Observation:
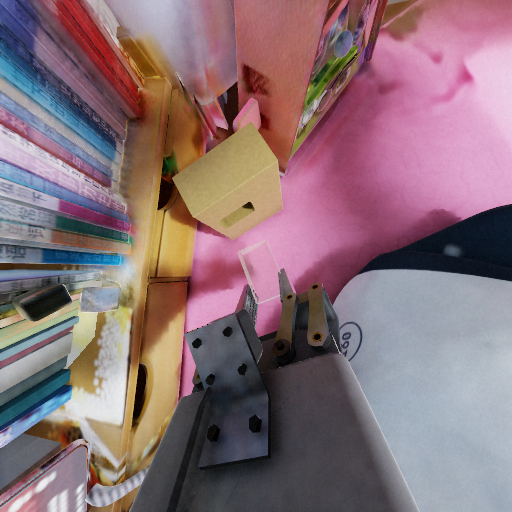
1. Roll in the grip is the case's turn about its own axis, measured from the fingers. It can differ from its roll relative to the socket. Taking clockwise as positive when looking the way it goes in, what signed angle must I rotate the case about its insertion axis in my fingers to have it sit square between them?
-8°
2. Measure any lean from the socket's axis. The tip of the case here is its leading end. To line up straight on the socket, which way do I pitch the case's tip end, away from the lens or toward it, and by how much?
Toward the lens, 6°
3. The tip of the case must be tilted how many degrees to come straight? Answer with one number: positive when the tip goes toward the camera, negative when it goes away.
+6°
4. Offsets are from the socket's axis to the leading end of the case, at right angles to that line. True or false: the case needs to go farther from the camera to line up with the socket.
False
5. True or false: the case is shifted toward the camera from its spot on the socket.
False
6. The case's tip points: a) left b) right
b
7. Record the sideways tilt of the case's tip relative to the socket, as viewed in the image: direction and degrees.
Right, 8°
